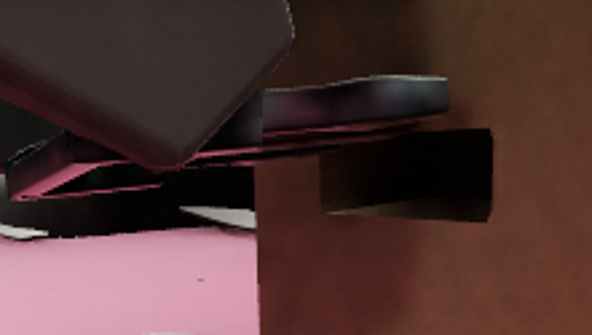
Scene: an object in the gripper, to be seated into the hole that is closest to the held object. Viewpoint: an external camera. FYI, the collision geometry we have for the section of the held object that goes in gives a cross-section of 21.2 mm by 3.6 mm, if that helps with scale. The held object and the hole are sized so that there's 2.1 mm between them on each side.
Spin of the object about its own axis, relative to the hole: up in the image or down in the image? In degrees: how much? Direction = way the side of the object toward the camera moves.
up, 9°

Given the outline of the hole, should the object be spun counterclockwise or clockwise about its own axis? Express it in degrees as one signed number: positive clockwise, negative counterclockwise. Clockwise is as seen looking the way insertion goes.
9

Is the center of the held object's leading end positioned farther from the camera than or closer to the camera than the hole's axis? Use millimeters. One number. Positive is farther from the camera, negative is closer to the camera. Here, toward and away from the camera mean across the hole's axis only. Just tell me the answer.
-2.4

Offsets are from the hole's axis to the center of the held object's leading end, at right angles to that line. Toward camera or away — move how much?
2.4 mm away from the camera.

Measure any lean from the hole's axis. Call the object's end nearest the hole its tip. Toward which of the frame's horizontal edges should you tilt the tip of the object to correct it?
Toward the top edge

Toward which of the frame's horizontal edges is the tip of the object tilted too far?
Toward the bottom edge

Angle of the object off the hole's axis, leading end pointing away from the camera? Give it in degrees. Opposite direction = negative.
-2

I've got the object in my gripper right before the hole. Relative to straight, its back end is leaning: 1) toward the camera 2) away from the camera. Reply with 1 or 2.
2

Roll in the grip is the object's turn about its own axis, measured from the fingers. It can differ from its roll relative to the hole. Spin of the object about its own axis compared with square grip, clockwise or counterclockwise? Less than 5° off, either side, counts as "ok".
ok

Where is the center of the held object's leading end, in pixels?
(408, 115)

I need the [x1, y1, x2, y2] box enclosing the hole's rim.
[319, 127, 493, 223]

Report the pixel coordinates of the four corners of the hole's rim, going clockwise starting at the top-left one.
(319, 136), (493, 127), (491, 223), (320, 213)

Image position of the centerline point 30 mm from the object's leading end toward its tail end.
(97, 144)

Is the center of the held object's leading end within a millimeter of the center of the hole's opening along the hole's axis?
yes

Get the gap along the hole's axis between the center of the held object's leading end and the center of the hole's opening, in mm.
0.2 mm

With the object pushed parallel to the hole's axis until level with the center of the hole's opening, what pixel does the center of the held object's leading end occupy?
(410, 115)

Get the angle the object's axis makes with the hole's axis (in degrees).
3°
